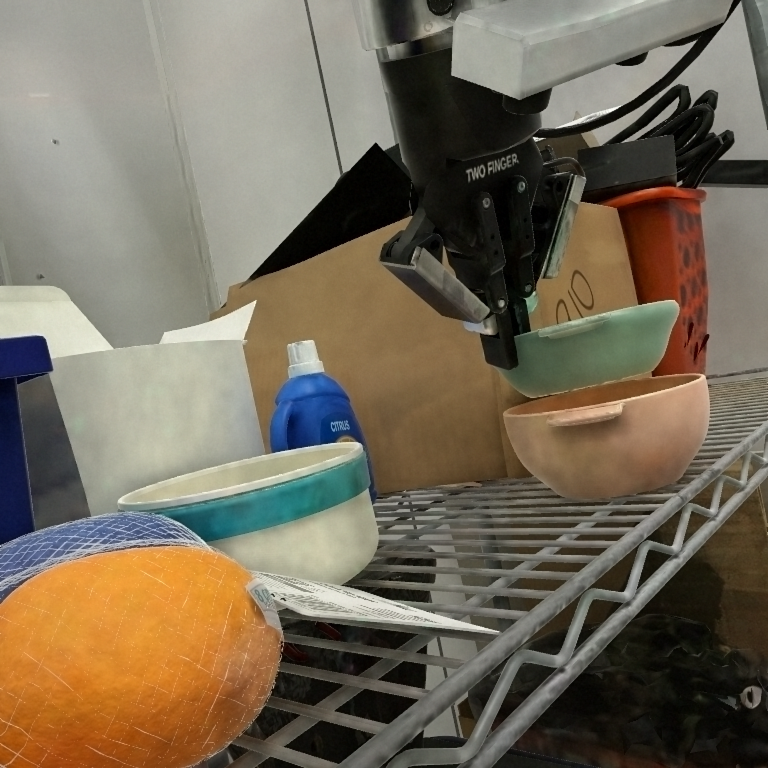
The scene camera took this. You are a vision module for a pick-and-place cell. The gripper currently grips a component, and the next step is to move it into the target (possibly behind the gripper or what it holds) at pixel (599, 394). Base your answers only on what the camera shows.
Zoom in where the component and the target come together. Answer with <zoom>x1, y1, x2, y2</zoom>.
<zoom>438, 190, 768, 520</zoom>
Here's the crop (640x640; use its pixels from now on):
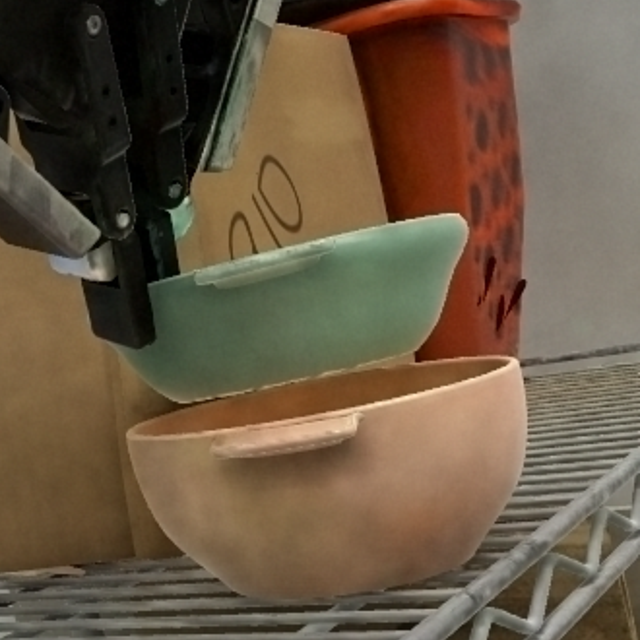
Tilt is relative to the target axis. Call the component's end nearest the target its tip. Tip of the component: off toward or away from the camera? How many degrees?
Toward, 3°
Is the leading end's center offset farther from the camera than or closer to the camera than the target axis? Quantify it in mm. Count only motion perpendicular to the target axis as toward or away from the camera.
Hard to tell from this view: somewhere between 3.0 mm closer and 24.0 mm farther. I'd look again from closer, or from another side.
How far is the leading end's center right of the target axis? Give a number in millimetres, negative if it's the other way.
-3.9
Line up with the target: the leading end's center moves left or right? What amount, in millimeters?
3.9 mm right
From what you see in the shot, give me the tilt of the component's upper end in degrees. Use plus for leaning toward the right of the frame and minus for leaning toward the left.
-2°
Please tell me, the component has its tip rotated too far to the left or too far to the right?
Too far to the right.
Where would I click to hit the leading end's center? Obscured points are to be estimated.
(295, 377)
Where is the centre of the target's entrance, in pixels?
(312, 396)
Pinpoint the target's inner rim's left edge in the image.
(131, 429)
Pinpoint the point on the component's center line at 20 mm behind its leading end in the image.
(281, 317)
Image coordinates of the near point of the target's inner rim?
(317, 414)
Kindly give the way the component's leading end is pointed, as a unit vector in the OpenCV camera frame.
[0.23, 0.97, -0.03]
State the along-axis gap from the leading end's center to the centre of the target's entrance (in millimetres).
6.0
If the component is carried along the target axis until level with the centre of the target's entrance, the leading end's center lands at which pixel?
(299, 395)
